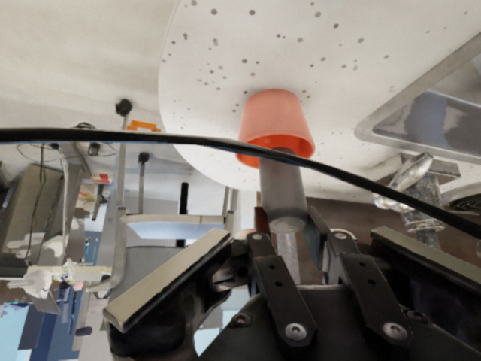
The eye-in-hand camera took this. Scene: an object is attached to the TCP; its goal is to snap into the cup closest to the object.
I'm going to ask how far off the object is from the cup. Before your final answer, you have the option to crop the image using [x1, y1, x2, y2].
[180, 130, 360, 310]
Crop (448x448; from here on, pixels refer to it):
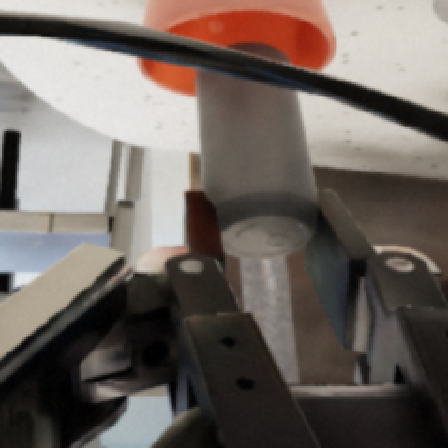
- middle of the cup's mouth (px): [234, 60]
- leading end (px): [243, 71]
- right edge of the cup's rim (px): [329, 53]
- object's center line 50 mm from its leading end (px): [263, 226]
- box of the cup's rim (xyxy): [143, 11, 329, 98]
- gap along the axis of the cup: 4.2 mm
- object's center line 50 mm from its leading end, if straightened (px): [254, 245]
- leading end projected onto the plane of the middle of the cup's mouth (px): [242, 58]
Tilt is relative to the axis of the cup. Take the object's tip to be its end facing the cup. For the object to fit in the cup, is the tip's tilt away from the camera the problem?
Yes
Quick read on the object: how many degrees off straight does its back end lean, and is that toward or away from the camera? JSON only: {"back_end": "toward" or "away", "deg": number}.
{"back_end": "toward", "deg": 15.3}
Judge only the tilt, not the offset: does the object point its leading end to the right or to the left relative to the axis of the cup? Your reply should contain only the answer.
left
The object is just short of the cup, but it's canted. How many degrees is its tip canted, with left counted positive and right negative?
+2.5°
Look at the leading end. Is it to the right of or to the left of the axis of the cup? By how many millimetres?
right, 2.1 mm
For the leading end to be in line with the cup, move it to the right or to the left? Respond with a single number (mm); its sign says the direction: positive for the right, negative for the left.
-2.1
